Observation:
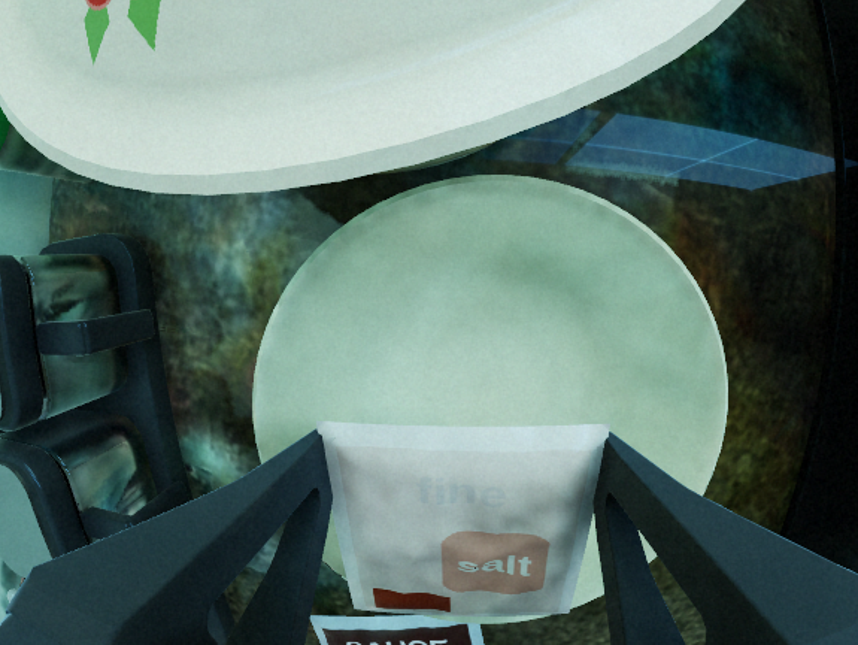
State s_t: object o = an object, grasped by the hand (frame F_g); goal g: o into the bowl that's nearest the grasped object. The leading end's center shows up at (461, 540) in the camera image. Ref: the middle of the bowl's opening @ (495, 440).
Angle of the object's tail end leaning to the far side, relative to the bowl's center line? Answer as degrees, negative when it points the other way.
12
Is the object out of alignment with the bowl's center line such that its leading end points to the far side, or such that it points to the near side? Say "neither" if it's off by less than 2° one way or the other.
near side
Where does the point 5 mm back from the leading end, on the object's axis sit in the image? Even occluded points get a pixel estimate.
(461, 554)
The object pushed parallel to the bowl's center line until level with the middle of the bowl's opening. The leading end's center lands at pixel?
(464, 481)
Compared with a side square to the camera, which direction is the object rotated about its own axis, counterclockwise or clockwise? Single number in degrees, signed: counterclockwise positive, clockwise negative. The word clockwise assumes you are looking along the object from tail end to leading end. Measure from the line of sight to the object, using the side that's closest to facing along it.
1
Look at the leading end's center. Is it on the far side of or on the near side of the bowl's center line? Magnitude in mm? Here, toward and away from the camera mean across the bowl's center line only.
14.2 mm to the far side
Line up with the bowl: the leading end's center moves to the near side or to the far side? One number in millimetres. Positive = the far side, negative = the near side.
-14.2
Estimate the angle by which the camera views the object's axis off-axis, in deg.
47
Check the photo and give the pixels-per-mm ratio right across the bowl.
3.2
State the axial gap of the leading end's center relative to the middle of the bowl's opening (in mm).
33.8
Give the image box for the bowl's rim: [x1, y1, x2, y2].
[259, 185, 721, 620]
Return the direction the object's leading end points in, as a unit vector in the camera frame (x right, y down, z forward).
[0.05, -0.27, 0.96]
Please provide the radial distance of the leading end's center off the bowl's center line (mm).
17.5
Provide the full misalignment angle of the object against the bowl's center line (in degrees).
12
